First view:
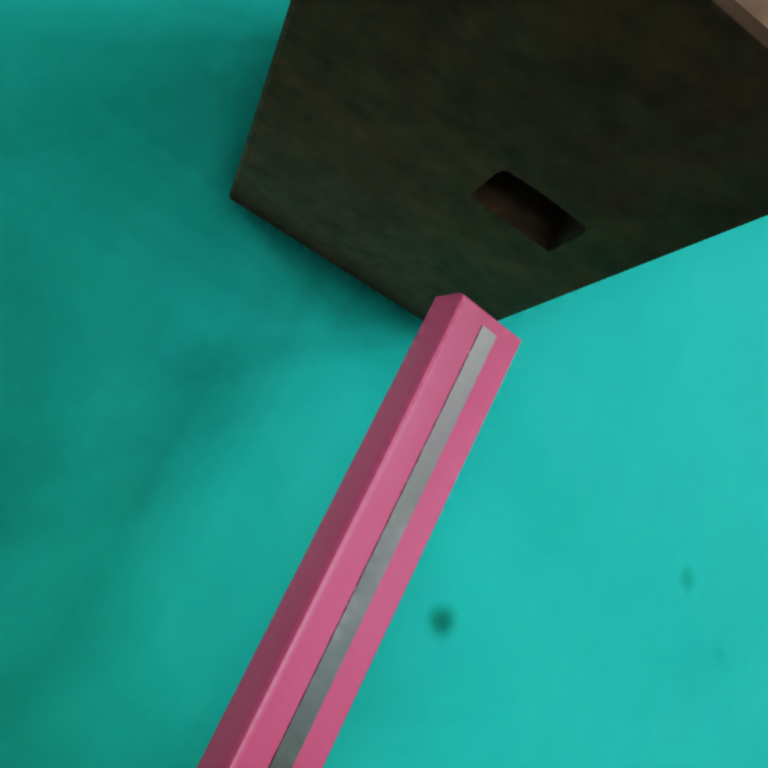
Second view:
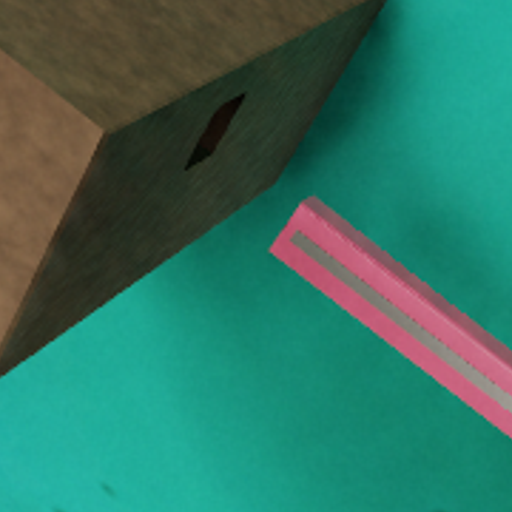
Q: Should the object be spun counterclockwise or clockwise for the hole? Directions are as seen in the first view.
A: Counterclockwise
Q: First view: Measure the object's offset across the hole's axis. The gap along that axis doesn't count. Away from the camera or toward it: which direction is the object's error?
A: Toward the camera.
